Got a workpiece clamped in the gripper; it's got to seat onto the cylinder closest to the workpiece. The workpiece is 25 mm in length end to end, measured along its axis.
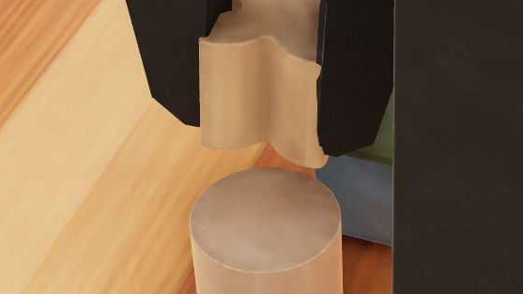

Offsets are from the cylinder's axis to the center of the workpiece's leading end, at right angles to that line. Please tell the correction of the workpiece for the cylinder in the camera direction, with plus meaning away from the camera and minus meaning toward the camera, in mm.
-16.1 mm
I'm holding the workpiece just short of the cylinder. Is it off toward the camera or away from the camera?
It's off away from the camera.
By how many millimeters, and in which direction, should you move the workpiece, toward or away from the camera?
16.1 mm toward the camera
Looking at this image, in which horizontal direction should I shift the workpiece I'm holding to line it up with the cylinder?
To the left.
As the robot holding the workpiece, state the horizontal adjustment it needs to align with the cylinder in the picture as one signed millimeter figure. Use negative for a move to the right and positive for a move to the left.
+3.7 mm
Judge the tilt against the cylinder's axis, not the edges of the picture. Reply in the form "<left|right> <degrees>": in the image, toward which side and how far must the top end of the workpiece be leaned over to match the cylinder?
left 4
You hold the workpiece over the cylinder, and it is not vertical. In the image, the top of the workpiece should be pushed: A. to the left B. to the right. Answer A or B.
A
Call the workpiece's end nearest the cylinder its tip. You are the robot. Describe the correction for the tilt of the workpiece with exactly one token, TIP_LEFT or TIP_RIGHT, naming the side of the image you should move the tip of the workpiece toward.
TIP_RIGHT
